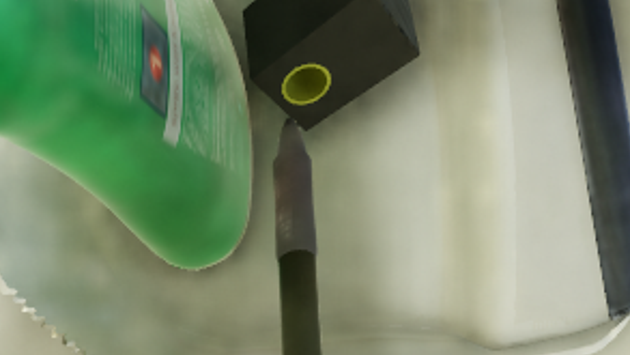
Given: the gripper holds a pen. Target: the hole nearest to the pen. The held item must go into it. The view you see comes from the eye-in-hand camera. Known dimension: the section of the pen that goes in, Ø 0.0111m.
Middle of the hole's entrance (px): (306, 84)
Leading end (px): (289, 121)
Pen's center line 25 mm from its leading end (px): (293, 191)

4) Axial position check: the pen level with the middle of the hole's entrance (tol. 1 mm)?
No
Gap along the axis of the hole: 14 mm
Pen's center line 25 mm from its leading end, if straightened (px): (298, 191)

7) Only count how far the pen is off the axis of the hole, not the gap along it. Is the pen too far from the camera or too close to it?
Too close to the camera, by 3 mm.

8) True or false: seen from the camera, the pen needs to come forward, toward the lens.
False
